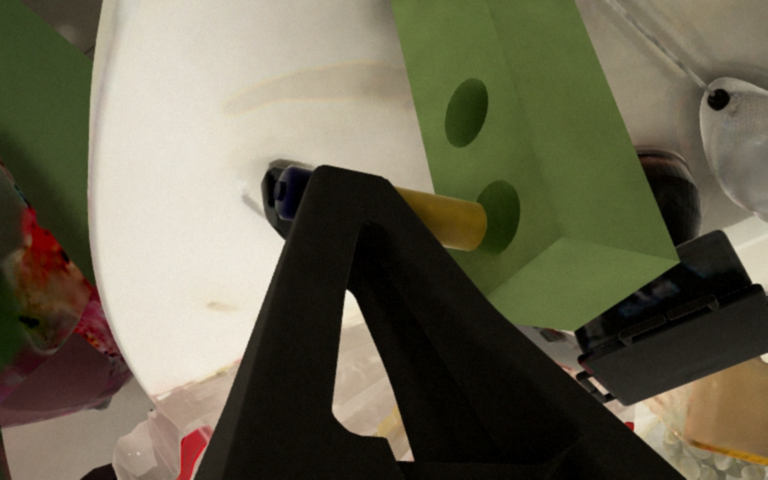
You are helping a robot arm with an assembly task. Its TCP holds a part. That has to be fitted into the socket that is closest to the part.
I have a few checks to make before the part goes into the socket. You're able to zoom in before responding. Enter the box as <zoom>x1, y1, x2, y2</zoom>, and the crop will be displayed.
<zoom>370, 110, 560, 300</zoom>
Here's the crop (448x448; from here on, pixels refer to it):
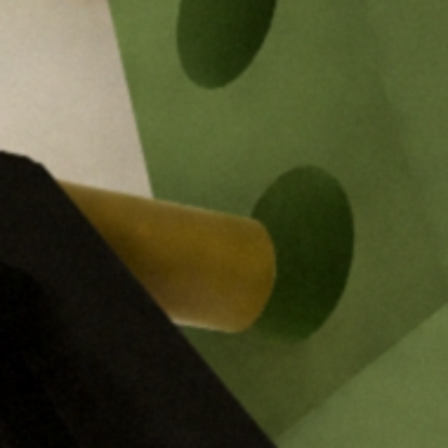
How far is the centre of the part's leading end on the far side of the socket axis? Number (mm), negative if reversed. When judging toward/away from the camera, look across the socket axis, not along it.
1.8
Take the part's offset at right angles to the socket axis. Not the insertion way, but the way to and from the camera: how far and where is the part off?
1.8 mm too far from the camera
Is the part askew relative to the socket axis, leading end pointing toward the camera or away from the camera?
toward
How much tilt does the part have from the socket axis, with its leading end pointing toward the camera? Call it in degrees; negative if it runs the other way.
4
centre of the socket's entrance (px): (293, 255)
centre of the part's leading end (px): (248, 276)
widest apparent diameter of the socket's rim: 183 px
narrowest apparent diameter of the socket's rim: 113 px
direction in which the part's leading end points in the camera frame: [0.89, 0.15, 0.43]
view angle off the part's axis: 58°
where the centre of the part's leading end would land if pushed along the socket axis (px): (274, 282)
